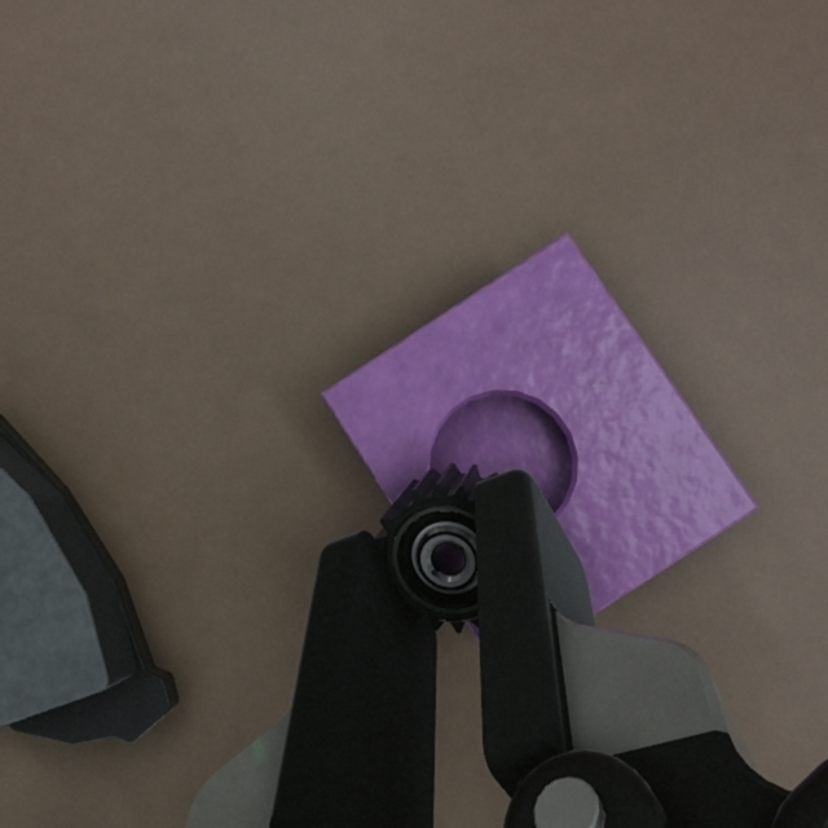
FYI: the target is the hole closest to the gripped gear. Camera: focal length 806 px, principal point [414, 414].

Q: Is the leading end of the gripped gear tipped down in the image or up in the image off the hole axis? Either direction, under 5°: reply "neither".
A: Up
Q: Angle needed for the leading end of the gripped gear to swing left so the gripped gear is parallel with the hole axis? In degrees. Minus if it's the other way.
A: 10
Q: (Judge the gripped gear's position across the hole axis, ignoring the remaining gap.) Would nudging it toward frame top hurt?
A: No
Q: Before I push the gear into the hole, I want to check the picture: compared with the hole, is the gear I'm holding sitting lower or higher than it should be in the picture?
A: lower
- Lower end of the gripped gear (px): [463, 530]
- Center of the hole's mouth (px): [502, 464]
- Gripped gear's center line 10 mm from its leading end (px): [449, 557]
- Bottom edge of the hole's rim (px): [502, 540]
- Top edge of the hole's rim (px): [501, 389]
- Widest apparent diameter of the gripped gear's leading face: 144 px
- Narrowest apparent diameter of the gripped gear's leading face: 132 px
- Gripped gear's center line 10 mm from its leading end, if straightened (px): [462, 534]
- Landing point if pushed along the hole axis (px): [463, 528]
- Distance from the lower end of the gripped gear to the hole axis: 10.9 mm
